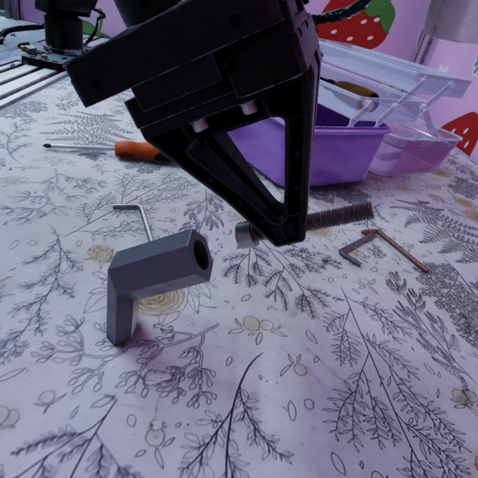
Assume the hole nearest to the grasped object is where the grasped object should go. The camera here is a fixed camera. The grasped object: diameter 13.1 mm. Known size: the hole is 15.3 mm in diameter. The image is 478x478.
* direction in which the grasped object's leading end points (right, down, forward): [-0.92, 0.18, 0.34]
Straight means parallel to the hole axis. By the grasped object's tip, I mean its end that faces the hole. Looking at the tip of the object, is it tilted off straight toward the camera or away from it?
Away
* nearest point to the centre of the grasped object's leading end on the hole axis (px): (239, 243)
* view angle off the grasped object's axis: 70 degrees
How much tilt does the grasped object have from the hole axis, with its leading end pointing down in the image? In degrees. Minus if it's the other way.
-5
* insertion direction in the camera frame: [-0.92, 0.27, 0.30]
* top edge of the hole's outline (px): (196, 239)
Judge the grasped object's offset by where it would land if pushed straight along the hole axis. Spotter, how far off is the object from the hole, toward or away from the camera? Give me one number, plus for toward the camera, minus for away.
-3.7 mm
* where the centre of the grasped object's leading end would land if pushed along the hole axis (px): (202, 247)
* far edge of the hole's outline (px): (207, 252)
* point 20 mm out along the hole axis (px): (238, 243)
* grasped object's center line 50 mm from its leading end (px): (343, 215)
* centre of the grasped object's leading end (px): (239, 236)
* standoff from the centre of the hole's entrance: 20.4 mm
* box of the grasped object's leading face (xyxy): [234, 223, 244, 249]
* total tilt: 6 degrees
